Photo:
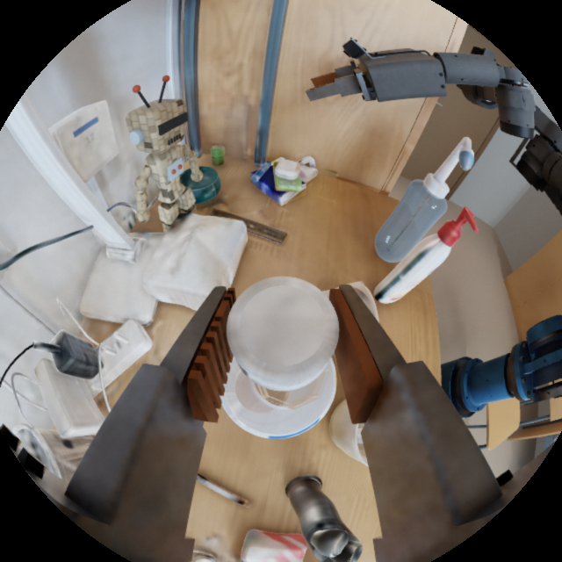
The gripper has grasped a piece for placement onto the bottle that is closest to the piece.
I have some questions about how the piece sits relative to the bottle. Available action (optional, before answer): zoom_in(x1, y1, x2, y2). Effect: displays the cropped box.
zoom_in(190, 180, 410, 400)
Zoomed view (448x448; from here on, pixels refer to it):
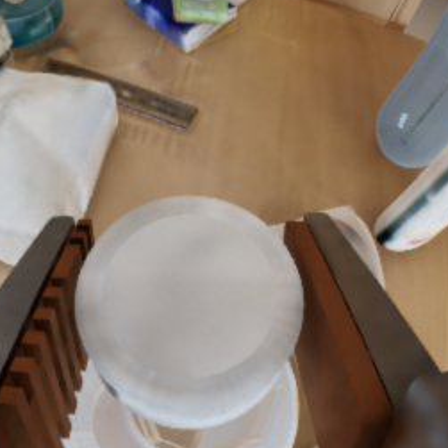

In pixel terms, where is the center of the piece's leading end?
(189, 329)

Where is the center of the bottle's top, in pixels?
(210, 389)

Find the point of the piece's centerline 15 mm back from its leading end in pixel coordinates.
(189, 296)

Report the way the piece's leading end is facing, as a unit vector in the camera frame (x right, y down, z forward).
[0.00, 0.52, 0.86]

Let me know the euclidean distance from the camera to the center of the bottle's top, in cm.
7.1 cm

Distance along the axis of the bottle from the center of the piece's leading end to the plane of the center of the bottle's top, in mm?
Hard to tell when looking along the axis: about 0 to 9 mm. A side view would settle it.

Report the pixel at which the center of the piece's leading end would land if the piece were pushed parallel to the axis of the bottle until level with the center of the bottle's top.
(185, 334)

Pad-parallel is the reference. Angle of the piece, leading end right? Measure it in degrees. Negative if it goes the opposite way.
-1

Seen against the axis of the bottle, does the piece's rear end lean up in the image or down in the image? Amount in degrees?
up, 2°

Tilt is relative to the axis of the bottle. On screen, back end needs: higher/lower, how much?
Lower, 2°

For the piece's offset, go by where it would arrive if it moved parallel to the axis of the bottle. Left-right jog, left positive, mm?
-3.9 mm

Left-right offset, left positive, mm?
3.9 mm

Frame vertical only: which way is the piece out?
Toward the top

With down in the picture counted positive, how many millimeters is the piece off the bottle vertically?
-8.9 mm

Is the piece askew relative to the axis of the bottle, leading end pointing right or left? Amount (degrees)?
right, 8°

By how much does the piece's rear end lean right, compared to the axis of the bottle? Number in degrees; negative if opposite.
-8

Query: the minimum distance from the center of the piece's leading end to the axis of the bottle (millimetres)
9.7 mm
